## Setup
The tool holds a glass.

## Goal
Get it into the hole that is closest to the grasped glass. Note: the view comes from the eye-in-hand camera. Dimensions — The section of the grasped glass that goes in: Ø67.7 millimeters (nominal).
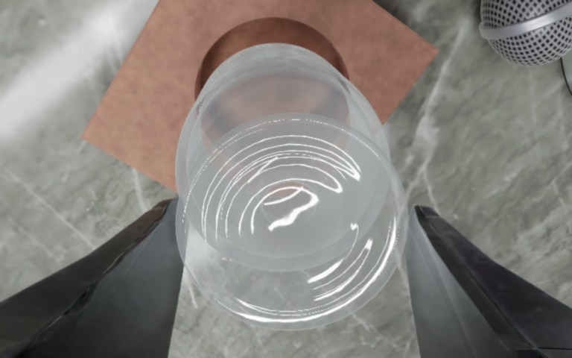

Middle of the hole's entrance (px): (273, 98)

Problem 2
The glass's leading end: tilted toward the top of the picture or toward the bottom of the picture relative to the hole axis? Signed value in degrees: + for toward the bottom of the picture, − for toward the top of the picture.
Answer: 4

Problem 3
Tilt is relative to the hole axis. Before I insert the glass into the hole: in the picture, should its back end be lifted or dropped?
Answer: Dropped
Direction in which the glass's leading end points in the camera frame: [-0.05, -0.30, 0.95]

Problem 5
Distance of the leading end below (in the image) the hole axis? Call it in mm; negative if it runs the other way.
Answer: 5.4

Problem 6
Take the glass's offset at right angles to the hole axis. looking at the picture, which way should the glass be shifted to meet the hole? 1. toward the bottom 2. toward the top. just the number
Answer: 2

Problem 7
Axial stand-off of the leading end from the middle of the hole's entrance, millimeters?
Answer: Hard to tell when looking along the axis: probably 9 to 37 mm. A look from the side would help.
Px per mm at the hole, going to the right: 2.2
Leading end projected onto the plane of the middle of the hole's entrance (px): (274, 109)
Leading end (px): (275, 124)
